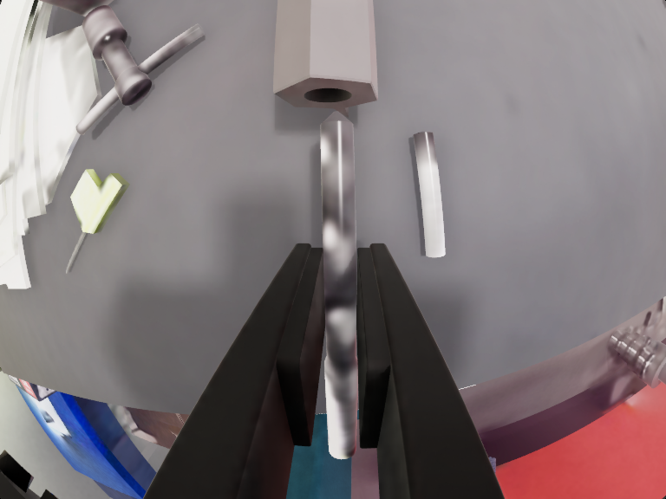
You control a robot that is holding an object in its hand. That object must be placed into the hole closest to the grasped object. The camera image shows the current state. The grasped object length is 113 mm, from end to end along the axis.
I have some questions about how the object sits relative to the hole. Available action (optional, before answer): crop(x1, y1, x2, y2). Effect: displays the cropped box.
crop(250, 30, 450, 230)
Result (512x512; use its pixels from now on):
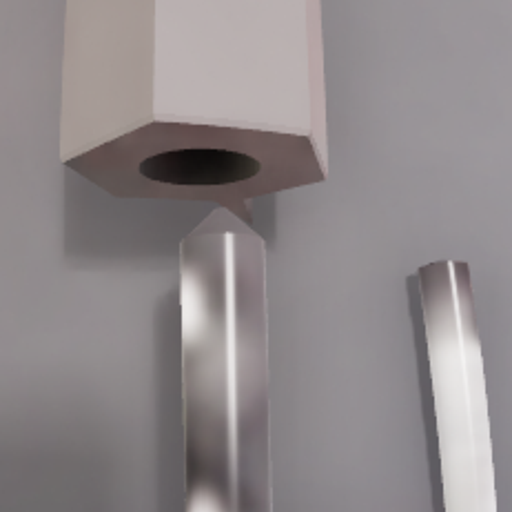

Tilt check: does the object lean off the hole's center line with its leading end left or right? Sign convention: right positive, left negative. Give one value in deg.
-0.9

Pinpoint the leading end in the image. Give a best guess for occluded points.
(221, 208)

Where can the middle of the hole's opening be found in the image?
(199, 168)

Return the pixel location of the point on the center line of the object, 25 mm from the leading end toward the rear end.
(227, 466)

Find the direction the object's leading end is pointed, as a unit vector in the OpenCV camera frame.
[-0.02, -0.98, -0.21]

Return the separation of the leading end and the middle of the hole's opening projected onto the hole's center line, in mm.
3.7 mm

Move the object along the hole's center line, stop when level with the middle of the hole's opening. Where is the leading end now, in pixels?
(221, 172)

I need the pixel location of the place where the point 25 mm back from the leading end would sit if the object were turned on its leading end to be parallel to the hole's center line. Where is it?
(223, 466)

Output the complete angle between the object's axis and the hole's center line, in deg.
1.0 deg
